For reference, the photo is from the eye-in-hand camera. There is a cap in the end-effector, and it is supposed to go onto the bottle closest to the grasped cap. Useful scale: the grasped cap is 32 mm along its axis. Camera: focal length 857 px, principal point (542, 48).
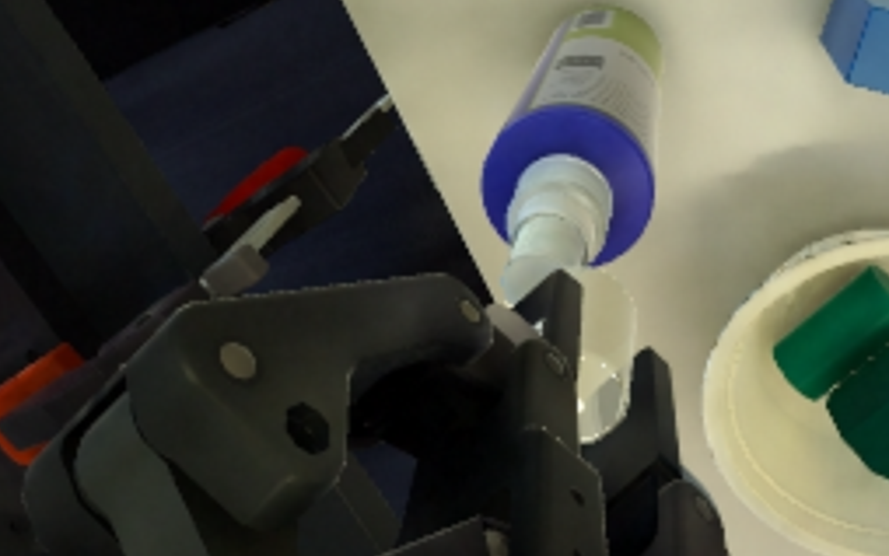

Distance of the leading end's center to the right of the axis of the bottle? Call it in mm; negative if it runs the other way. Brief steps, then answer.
Leading end at (583, 314), bottle at (537, 287)
Gap along the axis ≈ 2.0 mm
Pushed straight on, it lands at (583, 309)
Its miss has a component of 50.4 px to the right
Scale that way ≈ 4.3 px/mm
Offset = 50.4 / 4.3 = 11.7 mm
So: 11.7

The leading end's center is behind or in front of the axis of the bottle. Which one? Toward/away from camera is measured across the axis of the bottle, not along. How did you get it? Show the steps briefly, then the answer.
Leading end at (583, 314), bottle at (537, 287)
Gap along the axis ≈ 2.0 mm
Pushed straight on, it lands at (583, 309)
Its miss has a component of 10.2 px away from the viewer
Scale that way ≈ 3.73 px/mm
Offset = 10.2 / 3.73 = 2.7 mm
So: Behind
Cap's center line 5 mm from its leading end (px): (581, 326)
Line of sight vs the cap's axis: 30°
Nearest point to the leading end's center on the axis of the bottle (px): (536, 292)
